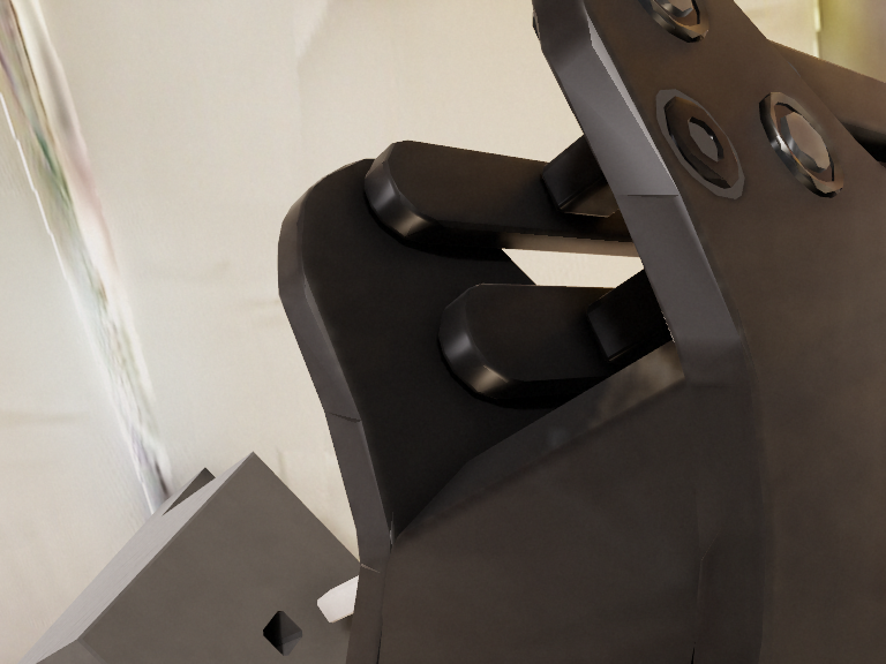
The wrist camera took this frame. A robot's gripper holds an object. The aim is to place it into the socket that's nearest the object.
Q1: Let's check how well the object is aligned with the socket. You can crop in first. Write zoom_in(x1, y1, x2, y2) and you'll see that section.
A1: zoom_in(210, 514, 360, 664)
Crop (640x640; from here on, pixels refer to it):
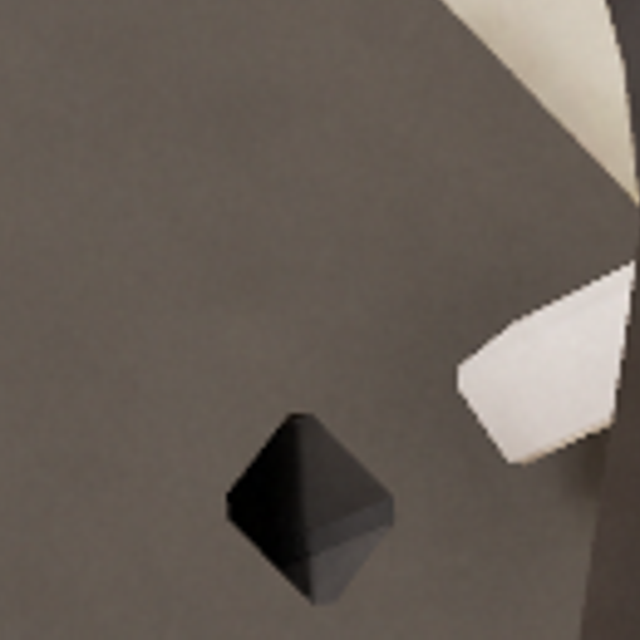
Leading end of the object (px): (517, 394)
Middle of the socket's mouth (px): (311, 507)
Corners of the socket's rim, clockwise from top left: (299, 400), (404, 508), (324, 617), (216, 507)
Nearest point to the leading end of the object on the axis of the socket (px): (495, 428)
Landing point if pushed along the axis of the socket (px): (334, 475)
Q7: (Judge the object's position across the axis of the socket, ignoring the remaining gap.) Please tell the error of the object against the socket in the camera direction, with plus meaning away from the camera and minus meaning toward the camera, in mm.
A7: +1.8 mm
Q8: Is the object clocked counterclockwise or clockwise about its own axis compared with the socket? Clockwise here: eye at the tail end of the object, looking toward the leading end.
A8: Clockwise
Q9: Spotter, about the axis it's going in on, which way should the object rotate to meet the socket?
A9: Counterclockwise
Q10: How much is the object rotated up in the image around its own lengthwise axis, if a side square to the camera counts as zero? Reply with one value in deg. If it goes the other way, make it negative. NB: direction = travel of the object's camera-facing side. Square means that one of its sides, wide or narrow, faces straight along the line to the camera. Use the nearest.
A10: -11.4
